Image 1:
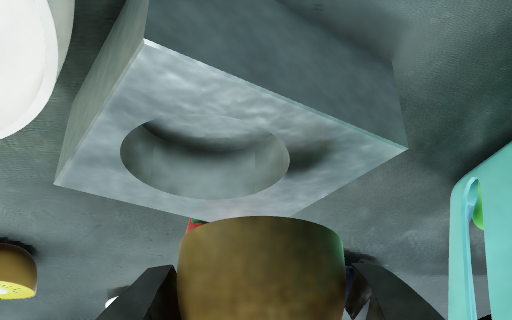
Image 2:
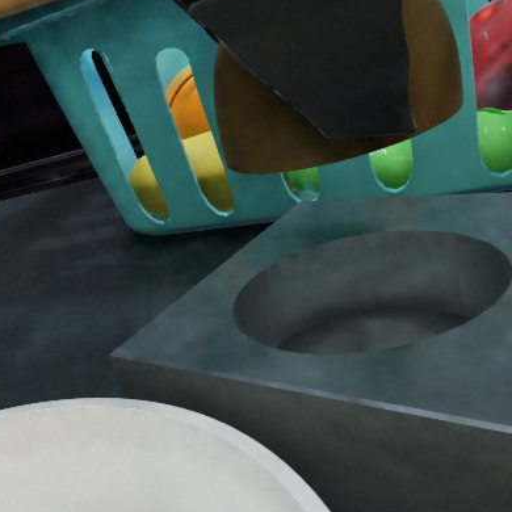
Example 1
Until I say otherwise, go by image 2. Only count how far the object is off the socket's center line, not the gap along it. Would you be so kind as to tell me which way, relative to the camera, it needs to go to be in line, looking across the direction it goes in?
Toward the camera
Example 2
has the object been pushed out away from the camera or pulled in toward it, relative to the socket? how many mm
pushed out away from the camera, 16.8 mm
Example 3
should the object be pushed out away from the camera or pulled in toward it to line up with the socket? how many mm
pulled in toward the camera, 16.8 mm
